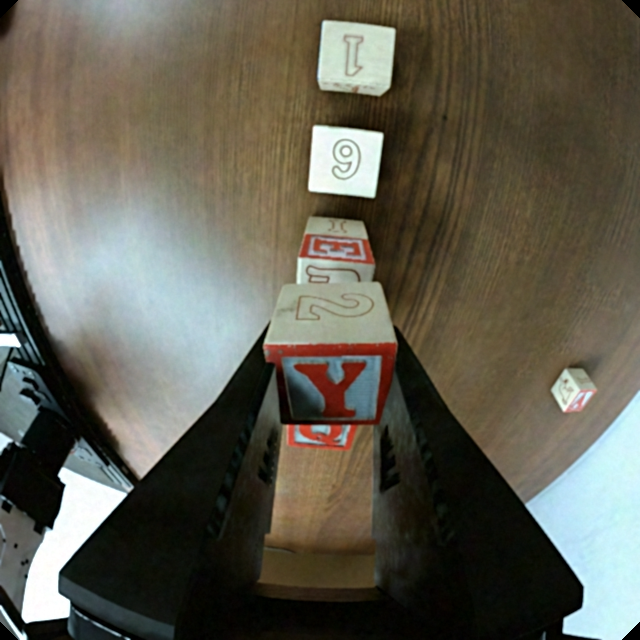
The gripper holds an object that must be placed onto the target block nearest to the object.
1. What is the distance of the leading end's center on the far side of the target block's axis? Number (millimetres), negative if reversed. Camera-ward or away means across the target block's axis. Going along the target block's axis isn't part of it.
-3.2
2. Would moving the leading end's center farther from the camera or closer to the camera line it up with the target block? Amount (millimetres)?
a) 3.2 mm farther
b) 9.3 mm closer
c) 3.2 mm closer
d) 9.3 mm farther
a
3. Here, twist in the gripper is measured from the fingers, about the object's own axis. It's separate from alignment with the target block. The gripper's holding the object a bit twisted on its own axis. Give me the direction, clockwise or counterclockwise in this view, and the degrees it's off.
Counterclockwise, 5.1°
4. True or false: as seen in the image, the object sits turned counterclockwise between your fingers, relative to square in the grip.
True
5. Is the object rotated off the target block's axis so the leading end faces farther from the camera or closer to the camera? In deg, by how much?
Farther, 1.3°
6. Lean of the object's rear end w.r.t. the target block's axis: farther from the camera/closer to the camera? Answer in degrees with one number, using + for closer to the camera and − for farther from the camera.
1.3
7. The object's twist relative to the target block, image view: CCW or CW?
CCW
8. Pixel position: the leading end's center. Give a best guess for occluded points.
(332, 323)
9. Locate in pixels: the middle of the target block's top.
(333, 295)
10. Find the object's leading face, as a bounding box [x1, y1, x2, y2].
[281, 281, 381, 358]
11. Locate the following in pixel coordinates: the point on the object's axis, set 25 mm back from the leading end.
(331, 377)
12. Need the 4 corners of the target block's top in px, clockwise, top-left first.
(297, 256), (375, 264), (363, 328), (295, 322)
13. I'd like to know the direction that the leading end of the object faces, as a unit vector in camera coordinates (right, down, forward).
[0.04, -0.55, 0.84]
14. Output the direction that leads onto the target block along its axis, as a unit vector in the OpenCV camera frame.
[0.05, -0.57, 0.82]
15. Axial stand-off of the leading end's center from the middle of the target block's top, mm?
24.1 mm
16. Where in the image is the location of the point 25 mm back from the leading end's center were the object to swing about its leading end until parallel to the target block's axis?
(331, 378)
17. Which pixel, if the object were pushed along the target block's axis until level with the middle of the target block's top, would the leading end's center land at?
(333, 288)
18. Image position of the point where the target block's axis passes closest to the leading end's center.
(332, 331)
